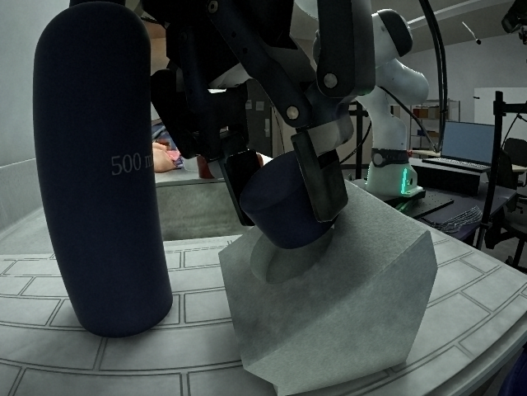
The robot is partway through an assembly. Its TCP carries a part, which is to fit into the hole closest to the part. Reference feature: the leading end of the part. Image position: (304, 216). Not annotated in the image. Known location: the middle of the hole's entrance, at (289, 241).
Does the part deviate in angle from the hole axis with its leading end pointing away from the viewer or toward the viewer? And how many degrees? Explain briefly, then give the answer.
If it were straight, the part would be seen about 57° from end-on
It's seen about 53° from end-on
Its tail end leans 57 - 53 = 4° toward the viewer, so its leading end points away from the viewer
Final answer: 4° away
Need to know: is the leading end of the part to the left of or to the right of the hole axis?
right
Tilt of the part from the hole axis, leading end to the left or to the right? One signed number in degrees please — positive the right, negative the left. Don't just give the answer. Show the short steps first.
Leading end at (304, 216)
20 mm back along its center line: (283, 188)
If it were straight, that would be at (284, 187)
The difference has a component of 1.0 px to the left
At about 2.1 px/mm, that's 1.0 / 2.1 = 0.5 mm
Its tail end leans asin(0.5 / 20) = 1° that way, so its leading end points to the right
Final answer: 1
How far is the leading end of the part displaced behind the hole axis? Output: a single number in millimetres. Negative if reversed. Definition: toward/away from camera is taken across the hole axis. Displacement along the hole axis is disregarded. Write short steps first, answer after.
Leading end at (304, 216), hole at (289, 241)
Gap along the axis ≈ 1.5 mm
Pushed straight in, it lands at (305, 218)
Its miss has a component of 9.7 px away from the viewer
Scale that way ≈ 1.14 px/mm
Offset = 9.7 / 1.14 = 8.5 mm
Final answer: 8.5
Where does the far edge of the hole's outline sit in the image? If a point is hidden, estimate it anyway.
(276, 220)
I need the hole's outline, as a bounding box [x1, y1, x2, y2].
[249, 207, 334, 282]
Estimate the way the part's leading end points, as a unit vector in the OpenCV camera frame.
[0.56, 0.68, 0.47]
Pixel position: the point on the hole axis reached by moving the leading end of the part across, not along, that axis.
(288, 240)
